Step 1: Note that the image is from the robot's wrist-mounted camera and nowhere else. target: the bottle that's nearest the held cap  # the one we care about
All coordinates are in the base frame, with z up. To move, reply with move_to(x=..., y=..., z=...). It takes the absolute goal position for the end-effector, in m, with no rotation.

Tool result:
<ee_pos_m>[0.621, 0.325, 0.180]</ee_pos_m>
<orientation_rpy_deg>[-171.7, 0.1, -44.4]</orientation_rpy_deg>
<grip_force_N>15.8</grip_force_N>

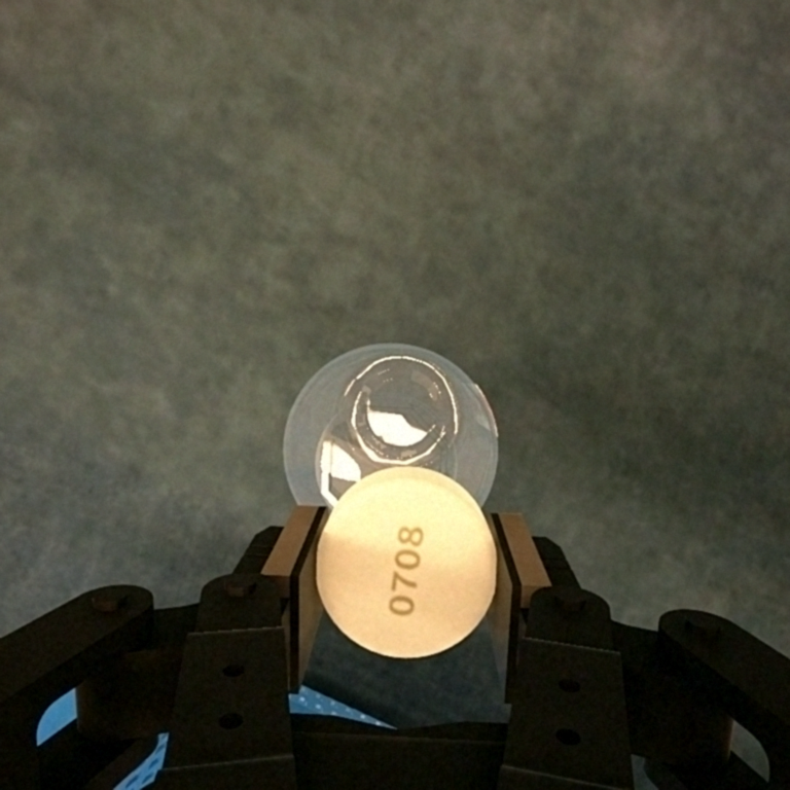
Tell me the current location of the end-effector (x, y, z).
[0.621, 0.325, 0.180]

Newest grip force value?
15.8 N
